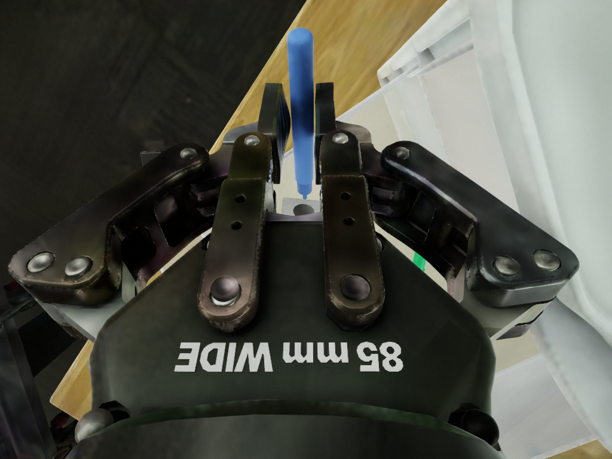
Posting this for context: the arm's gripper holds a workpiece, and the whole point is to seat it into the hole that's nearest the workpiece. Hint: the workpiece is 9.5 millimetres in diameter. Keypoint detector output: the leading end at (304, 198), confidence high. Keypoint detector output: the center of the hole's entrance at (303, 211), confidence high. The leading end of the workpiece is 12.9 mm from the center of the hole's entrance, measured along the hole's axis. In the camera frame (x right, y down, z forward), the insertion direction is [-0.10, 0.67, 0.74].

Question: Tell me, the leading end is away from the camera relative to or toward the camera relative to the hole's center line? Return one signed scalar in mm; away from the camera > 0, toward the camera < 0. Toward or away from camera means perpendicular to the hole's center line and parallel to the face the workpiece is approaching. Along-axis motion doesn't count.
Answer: -2.9

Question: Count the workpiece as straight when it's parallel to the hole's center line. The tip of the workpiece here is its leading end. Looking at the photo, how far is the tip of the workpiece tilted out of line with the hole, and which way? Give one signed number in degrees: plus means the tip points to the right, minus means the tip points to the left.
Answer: 5°

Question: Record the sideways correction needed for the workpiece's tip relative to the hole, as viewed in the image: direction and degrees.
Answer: Left, 5°

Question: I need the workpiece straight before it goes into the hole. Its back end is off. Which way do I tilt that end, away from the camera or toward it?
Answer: Away from the camera.

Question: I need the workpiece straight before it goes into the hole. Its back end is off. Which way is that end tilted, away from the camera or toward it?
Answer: Toward the camera.
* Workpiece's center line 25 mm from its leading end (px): (304, 171)
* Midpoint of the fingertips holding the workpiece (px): (302, 108)
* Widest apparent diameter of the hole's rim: 21 px
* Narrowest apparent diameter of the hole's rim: 15 px
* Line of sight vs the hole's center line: 45°
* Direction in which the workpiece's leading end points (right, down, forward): [0.01, 0.47, 0.88]
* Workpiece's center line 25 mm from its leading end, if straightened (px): (309, 162)
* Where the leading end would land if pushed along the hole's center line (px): (302, 214)
